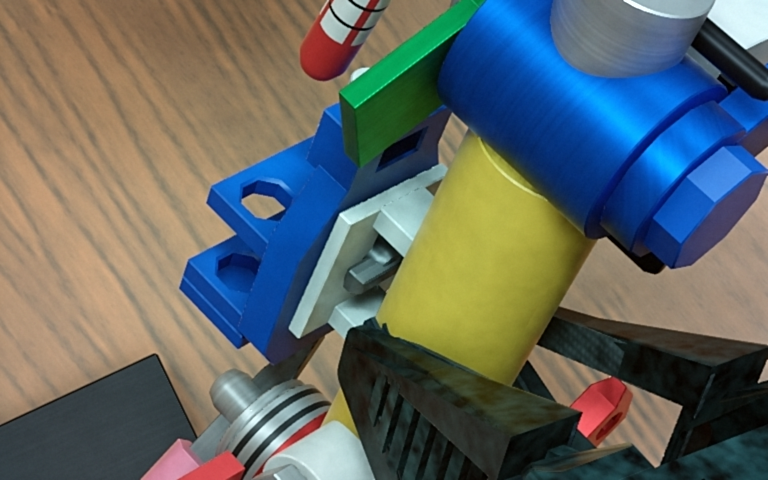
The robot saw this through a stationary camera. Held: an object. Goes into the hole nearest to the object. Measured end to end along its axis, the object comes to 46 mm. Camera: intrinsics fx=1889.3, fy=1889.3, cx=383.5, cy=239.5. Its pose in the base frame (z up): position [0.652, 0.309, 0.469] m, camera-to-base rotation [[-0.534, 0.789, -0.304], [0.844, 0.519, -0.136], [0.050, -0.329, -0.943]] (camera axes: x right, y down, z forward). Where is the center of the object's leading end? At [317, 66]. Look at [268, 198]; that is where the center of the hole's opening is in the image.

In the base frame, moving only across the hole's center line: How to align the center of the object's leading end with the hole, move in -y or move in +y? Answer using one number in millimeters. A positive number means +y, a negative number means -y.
-0.1
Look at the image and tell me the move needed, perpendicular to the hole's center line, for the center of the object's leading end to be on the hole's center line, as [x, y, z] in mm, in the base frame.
[0.0, -0.1, 0.0]
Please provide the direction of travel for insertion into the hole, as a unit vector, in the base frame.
[0.46, 0.00, -0.89]
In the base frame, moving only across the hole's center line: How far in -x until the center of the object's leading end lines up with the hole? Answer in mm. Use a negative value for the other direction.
0.0
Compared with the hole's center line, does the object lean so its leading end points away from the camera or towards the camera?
away
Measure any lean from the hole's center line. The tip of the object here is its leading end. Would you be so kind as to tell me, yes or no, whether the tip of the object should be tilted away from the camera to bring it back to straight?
No
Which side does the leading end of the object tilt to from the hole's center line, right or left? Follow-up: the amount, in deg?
8° left
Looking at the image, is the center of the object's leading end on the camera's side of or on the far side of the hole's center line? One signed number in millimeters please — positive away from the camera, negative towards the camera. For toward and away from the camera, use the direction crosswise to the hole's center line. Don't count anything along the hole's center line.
0.0
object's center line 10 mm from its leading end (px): [339, 31]
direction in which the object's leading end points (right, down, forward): [-0.40, 0.52, 0.75]
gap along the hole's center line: 34.1 mm
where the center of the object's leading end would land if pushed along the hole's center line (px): [268, 198]
